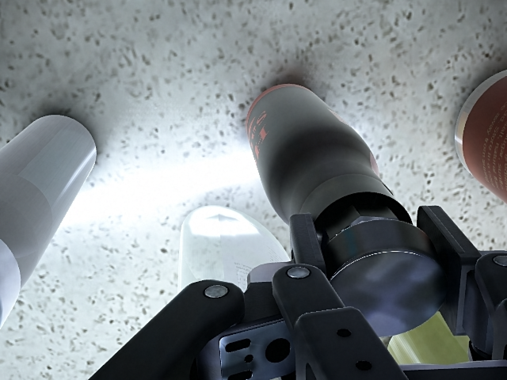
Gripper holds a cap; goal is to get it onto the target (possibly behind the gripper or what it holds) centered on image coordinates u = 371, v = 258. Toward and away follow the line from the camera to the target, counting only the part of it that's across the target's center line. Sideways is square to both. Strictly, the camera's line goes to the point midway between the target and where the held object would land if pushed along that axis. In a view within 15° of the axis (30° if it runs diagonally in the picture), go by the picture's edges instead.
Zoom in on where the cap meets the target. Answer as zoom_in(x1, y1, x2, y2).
zoom_in(317, 190, 507, 380)
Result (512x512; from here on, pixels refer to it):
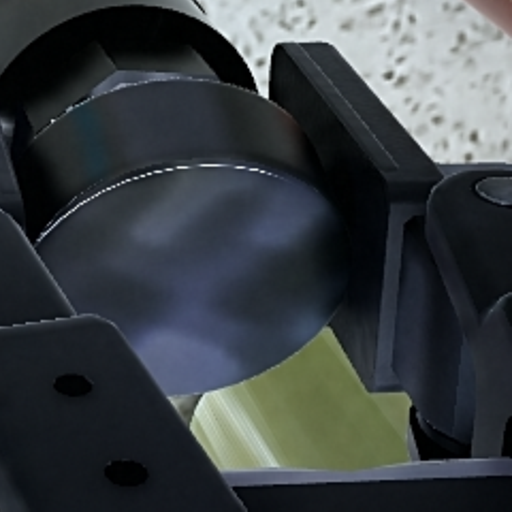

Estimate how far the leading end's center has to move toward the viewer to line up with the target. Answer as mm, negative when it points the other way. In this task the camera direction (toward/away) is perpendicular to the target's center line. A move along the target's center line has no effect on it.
0

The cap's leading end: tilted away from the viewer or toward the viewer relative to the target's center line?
Toward

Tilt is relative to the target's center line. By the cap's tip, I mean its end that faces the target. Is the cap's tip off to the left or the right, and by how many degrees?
The right, 11°

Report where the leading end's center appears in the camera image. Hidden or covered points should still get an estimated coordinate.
(157, 199)

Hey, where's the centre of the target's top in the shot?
(146, 183)

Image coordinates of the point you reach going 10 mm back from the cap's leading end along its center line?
(178, 269)

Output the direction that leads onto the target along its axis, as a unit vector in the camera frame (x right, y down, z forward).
[-0.09, -0.35, 0.93]

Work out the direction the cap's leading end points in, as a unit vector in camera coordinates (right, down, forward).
[-0.02, -0.57, 0.82]

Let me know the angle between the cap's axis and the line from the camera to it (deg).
44 degrees

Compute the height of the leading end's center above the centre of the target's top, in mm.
4 mm

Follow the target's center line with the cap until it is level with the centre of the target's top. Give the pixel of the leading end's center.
(146, 182)
